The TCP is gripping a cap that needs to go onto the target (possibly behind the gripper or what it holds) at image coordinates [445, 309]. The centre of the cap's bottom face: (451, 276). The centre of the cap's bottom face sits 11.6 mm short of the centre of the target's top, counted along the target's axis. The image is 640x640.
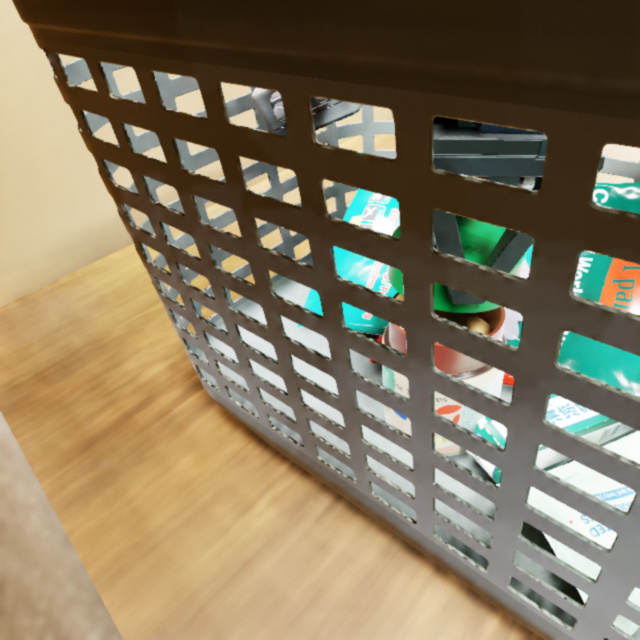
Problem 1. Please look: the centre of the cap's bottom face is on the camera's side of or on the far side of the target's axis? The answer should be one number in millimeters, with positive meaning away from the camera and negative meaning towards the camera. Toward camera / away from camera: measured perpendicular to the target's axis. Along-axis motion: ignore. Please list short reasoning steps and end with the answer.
Leading end at (451, 276), target at (445, 309)
Gap along the axis ≈ 11.6 mm
Pushed straight on, it lands at (450, 294)
Its miss has a component of 15.3 px away from the camera
Scale that way ≈ 1.11 px/mm
Offset = 15.3 / 1.11 = 13.8 mm
So: 13.8
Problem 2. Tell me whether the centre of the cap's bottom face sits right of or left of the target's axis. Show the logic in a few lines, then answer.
Leading end at (451, 276), target at (445, 309)
Gap along the axis ≈ 11.6 mm
Pushed straight on, it lands at (450, 294)
Its miss has a component of 3.5 px right
Scale that way ≈ 1.94 px/mm
Offset = 3.5 / 1.94 = 1.8 mm
So: Right
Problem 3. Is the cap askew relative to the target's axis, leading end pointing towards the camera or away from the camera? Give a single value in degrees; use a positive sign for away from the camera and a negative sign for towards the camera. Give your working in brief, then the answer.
If it were straight, the cap would be seen about 57° from end-on
It's seen about 59° from end-on
Its top leans 59 - 57 = 2° away from the camera, so its leading end points towards the camera
So: -2
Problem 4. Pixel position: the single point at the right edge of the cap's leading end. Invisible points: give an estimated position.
(518, 283)
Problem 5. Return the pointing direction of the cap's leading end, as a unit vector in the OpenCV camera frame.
[0.01, 0.81, 0.59]
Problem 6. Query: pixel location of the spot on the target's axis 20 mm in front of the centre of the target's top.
(448, 277)
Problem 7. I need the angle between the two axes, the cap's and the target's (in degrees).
5
